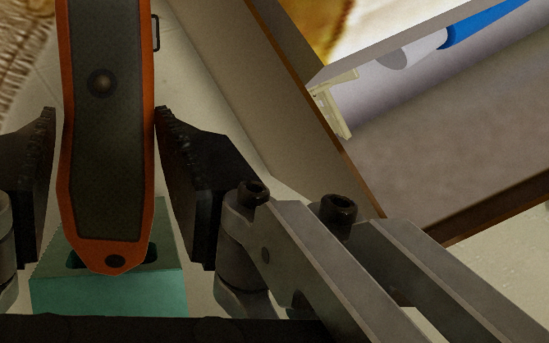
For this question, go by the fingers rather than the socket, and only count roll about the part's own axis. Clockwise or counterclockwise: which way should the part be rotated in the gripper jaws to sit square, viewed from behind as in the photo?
Counterclockwise

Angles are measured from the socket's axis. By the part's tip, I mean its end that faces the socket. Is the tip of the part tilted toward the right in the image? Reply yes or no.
no

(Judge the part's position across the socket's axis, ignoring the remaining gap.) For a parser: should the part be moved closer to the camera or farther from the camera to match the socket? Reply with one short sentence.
It should be moved farther from the camera.

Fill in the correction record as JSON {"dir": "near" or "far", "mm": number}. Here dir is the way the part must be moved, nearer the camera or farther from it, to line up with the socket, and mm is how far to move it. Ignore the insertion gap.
{"dir": "far", "mm": 19}

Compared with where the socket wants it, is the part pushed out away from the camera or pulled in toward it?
Pulled in

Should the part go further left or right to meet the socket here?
right

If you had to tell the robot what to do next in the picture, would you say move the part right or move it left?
I'd say move it right.

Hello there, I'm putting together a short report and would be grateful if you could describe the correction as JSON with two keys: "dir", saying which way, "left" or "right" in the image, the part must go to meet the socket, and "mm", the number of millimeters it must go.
{"dir": "right", "mm": 1}

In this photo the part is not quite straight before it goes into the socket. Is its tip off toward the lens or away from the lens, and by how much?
Away from the lens, 11°
